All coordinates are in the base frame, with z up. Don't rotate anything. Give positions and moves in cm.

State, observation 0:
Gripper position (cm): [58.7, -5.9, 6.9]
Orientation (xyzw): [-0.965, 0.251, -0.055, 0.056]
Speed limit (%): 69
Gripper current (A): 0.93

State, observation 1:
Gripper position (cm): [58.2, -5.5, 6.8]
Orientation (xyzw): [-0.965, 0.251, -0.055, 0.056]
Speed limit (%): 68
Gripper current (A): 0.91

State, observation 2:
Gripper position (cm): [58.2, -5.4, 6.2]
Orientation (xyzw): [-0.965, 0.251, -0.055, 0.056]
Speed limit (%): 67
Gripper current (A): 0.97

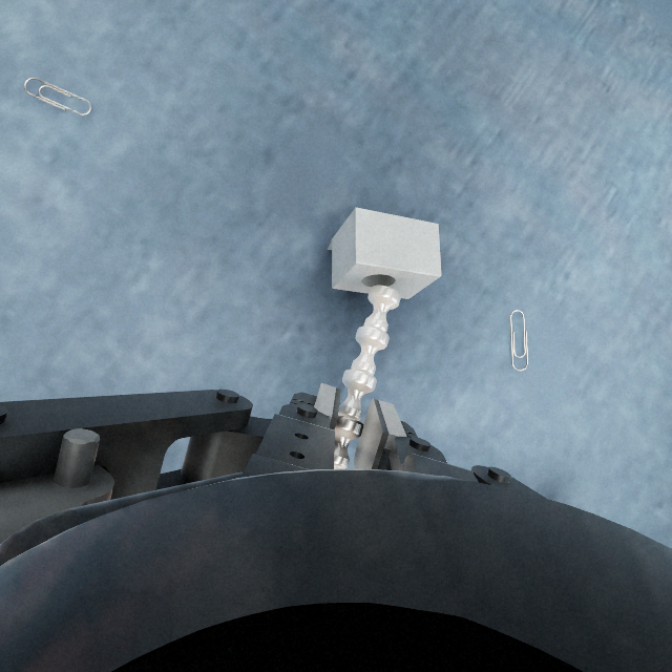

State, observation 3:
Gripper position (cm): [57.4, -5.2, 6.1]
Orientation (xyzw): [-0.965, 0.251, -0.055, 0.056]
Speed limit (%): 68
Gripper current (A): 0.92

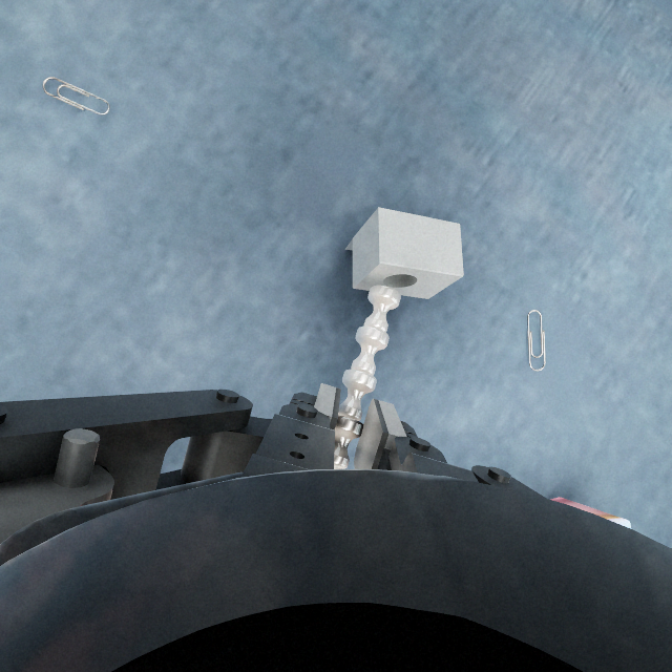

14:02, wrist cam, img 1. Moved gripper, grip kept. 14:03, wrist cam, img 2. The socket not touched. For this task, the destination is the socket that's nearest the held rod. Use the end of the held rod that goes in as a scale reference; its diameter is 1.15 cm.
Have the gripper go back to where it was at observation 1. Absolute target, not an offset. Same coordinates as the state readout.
[58.2, -5.5, 6.8]
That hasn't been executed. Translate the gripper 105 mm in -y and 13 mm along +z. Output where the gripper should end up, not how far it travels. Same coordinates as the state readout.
[57.4, -15.7, 7.4]
